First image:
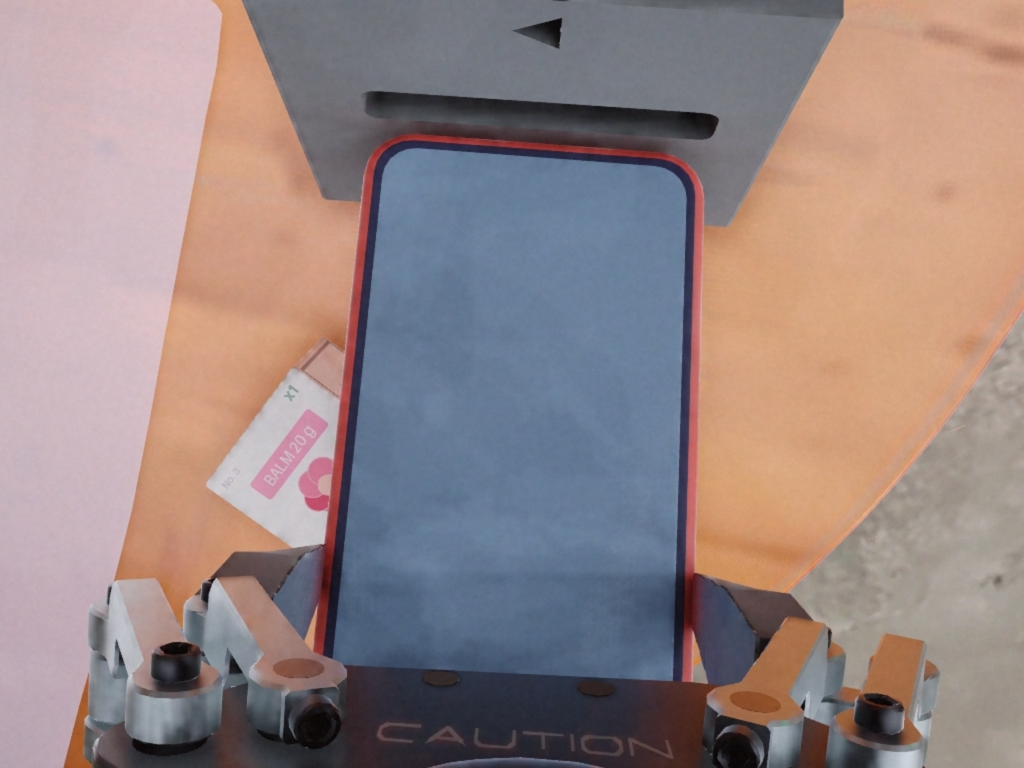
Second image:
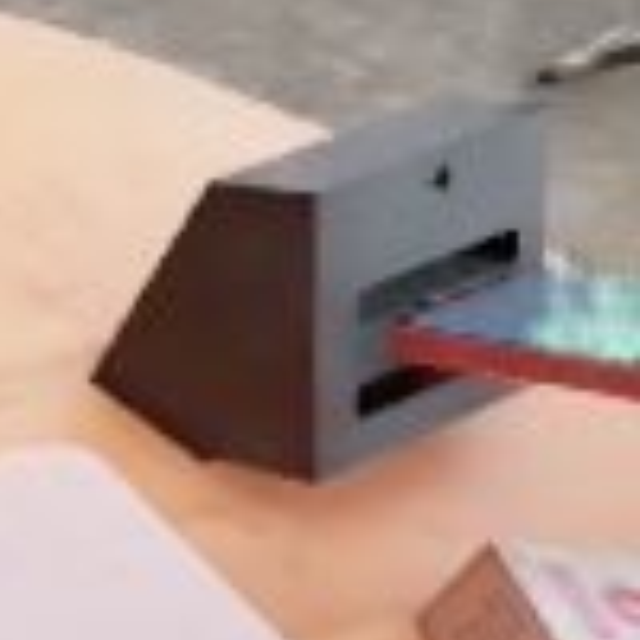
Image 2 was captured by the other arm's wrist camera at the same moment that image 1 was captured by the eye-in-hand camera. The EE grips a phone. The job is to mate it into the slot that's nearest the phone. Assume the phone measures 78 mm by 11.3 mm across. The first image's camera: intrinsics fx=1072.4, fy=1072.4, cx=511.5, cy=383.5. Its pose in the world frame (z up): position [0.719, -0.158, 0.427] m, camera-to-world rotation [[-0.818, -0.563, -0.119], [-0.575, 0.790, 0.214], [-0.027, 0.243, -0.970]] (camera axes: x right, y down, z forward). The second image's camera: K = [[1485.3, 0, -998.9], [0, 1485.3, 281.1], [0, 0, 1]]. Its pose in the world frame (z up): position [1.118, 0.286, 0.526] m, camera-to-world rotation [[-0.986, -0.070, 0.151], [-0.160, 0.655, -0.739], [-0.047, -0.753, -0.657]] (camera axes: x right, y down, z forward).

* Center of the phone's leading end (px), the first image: (536, 149)
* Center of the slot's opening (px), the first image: (539, 115)
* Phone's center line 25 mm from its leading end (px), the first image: (530, 250)
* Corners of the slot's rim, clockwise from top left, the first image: (358, 89), (721, 114), (710, 140), (365, 117)
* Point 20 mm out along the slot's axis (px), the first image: (533, 198)
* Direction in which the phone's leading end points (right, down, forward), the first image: [0.07, -0.97, 0.24]
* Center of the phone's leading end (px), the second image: (449, 308)
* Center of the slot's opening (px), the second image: (439, 275)
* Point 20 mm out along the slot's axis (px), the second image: (515, 286)
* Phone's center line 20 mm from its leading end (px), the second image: (525, 320)
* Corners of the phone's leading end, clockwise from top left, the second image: (381, 320), (515, 268), (513, 297), (380, 349)
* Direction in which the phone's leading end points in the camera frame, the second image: [-0.31, -0.17, 0.93]
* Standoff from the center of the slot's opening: 2.9 mm
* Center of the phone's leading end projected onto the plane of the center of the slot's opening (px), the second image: (438, 306)
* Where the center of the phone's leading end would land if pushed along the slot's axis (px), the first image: (537, 138)
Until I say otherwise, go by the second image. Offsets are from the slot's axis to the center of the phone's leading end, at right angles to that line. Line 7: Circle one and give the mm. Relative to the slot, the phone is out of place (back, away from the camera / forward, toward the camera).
Back, away from the camera, 4.2 mm
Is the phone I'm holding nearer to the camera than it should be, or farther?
It's farther than it should be.
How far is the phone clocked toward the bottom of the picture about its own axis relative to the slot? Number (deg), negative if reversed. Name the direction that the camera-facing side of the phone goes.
-1
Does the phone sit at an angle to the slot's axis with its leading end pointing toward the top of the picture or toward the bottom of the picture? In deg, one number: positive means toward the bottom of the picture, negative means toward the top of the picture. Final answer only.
1
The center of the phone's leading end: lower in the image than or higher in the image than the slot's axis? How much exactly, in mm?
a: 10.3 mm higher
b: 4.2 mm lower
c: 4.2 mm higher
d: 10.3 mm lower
d
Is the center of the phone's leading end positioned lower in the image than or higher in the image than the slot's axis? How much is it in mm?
10.3 mm lower
